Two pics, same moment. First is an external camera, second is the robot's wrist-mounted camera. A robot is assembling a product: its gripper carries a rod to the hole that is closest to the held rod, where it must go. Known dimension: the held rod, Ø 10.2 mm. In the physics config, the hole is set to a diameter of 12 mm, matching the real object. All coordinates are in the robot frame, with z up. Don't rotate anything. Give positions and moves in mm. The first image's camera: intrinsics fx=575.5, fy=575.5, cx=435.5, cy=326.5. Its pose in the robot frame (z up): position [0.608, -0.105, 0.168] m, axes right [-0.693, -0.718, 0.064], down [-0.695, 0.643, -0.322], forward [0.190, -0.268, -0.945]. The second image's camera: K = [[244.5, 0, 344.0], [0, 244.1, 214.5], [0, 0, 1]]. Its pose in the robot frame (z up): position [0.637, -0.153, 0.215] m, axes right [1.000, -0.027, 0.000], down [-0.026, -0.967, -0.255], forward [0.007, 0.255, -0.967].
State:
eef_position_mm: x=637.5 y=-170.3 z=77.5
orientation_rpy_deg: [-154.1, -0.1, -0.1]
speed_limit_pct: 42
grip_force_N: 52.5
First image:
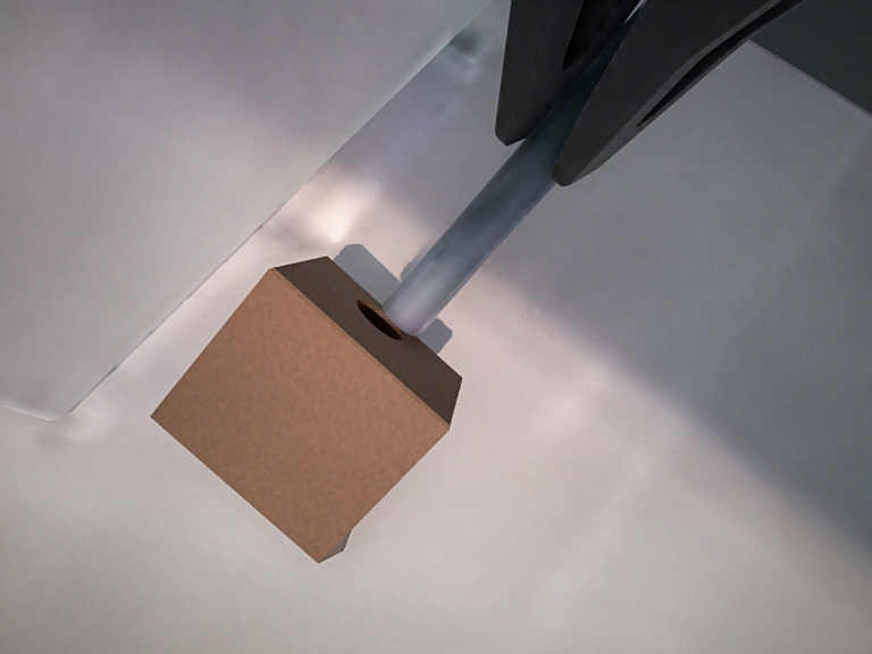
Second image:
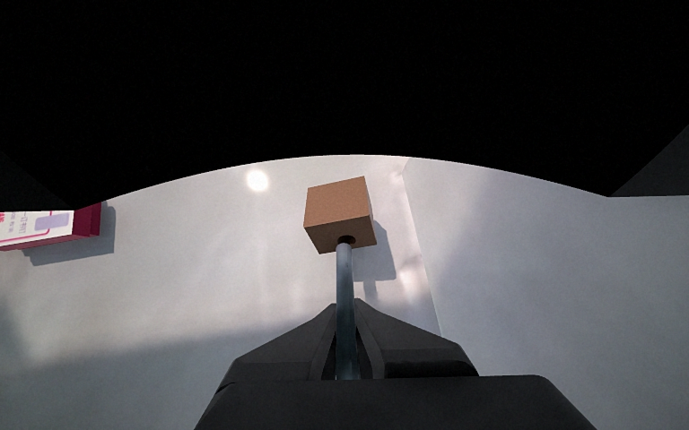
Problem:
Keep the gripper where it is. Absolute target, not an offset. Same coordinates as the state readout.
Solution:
x=637.5 y=-170.3 z=77.5
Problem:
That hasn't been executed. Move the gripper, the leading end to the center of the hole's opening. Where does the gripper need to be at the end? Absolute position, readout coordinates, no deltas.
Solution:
x=639.4 y=-166.8 z=81.5
